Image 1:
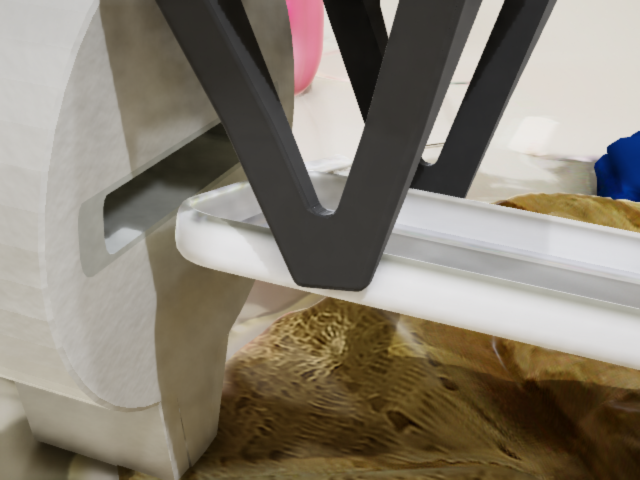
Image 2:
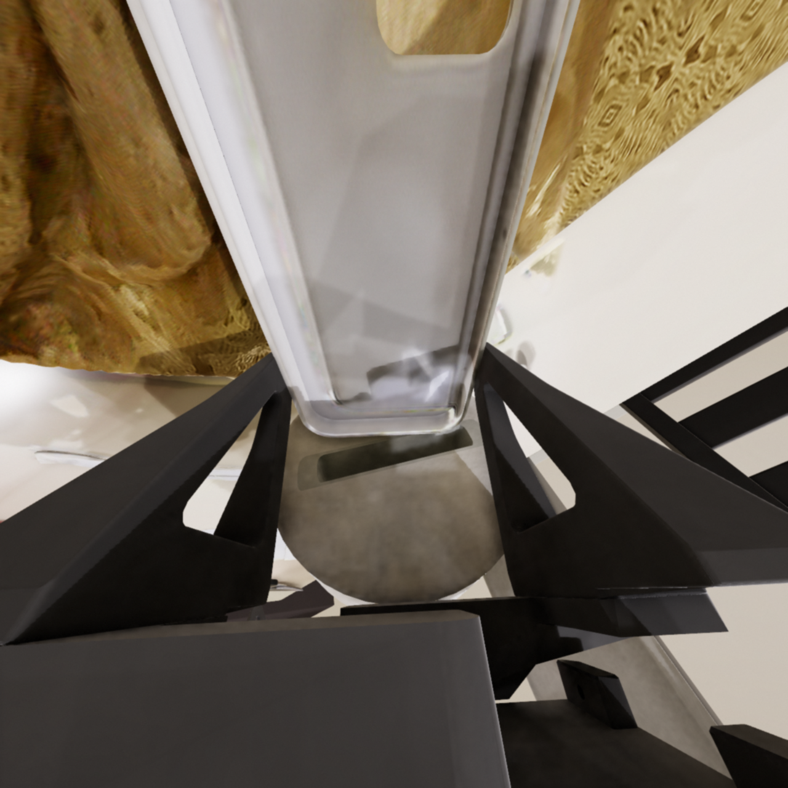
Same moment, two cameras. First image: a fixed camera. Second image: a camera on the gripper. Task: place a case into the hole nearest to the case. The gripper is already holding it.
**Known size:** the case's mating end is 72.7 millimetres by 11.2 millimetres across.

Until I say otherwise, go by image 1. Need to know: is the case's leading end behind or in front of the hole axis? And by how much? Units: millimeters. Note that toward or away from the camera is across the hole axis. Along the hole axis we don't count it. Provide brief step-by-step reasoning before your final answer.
Image 1: leading end at [228, 203], hole at [195, 166]
Image 2: leading end at [385, 428], hole at [397, 450]
Let g be the gap along the axis, d the offset away from image 1's camera, and s the offset downward in image 1
s ≈ 6.9 mm
In image 1 it looks 9.2 mm out along the axis: 0.89 g + 0.45 d - 0.01 s = 9.2
In image 2 it looks -5.7 mm across the axis (right is positive): -0.99 d + 0.15 s = -5.7
Solving: g = 7.0 mm, d = 6.8 mm
=> behind, 6.8 mm

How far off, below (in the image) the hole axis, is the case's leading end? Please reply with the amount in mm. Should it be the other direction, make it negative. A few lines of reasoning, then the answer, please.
Leading end at [228, 203], hole at [195, 166]
Gap along the axis ≈ 6.9 mm
Pushed straight in, it lands at [202, 198]
Its miss has a component of 29.4 px toward the bottom of the picture
Scale that way ≈ 4.28 px/mm
Offset = 29.4 / 4.28 = 6.9 mm
=> 6.9

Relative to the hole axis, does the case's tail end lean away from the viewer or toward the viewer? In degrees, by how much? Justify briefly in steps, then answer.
If it were straight, the case would be seen about 66° from end-on
It's seen about 67° from end-on
Its tail end leans 67 - 66 = 1° away from the viewer, so its leading end points toward the viewer
=> away, 1 degree

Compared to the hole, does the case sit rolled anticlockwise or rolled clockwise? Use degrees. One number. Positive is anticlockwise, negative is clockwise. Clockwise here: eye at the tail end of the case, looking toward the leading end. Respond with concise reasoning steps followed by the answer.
Across its leading end, its midline runs from [225, 225] to [230, 181]
Matched to the hole, that would run from [227, 224] to [228, 182]
So it's rolled about 13° clockwise
=> -13

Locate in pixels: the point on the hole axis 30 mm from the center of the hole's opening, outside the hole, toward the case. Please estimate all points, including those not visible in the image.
[315, 191]

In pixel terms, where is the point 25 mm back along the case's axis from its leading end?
[327, 225]

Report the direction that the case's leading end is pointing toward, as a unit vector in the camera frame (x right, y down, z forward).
[-0.93, -0.20, 0.31]

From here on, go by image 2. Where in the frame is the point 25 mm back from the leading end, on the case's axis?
[383, 390]

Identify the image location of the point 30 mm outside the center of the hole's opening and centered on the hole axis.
[397, 408]

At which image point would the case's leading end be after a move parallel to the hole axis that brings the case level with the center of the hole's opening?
[385, 436]

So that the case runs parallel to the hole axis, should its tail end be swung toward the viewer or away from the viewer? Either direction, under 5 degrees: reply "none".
none
